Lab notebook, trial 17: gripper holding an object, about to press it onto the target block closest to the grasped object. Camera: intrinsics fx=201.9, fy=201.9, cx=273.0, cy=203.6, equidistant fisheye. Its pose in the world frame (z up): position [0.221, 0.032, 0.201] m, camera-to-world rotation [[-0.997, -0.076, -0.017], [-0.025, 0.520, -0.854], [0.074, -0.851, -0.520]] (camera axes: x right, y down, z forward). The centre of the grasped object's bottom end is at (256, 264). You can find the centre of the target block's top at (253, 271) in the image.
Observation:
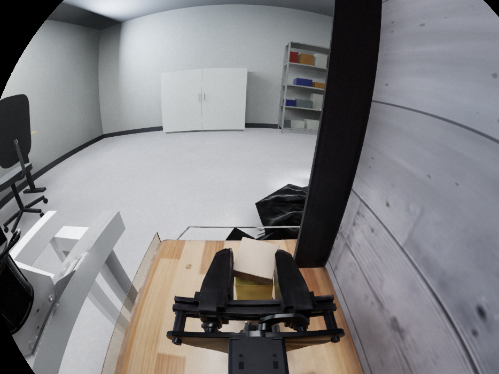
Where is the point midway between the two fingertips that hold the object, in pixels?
(253, 258)
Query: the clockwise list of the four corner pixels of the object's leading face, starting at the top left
(243, 245), (277, 253), (270, 285), (232, 276)
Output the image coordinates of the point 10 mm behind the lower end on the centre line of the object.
(256, 259)
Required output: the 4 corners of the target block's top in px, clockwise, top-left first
(236, 258), (270, 258), (273, 284), (234, 285)
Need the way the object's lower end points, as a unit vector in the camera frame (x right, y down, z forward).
[-0.10, 0.66, 0.74]
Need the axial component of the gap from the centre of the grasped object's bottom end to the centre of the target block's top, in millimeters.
5
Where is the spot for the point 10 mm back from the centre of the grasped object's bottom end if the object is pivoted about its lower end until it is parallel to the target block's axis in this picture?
(256, 256)
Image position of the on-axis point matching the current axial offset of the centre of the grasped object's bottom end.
(253, 266)
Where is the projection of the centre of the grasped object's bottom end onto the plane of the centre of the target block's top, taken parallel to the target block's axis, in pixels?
(255, 269)
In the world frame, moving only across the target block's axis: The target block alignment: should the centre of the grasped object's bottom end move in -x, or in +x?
+x
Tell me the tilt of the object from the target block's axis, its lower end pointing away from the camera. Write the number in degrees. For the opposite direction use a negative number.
17
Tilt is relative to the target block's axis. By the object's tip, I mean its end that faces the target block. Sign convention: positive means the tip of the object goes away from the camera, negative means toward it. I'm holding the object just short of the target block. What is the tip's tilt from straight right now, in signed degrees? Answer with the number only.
17
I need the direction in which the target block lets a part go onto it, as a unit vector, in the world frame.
[0.00, 0.00, -1.00]
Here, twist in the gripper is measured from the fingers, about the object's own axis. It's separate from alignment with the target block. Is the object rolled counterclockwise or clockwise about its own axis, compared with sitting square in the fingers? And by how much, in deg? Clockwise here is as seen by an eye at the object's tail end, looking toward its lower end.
14° clockwise
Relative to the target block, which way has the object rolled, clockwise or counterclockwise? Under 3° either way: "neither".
clockwise
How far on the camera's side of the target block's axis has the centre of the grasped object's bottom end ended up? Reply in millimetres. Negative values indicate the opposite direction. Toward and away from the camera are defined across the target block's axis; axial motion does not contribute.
-2
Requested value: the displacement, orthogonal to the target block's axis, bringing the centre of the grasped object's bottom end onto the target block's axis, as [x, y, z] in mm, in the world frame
[1.4, 2.4, 0.0]
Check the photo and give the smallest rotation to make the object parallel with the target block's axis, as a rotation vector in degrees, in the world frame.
[17, 2, 0]
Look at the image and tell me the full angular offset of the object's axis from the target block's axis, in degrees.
17
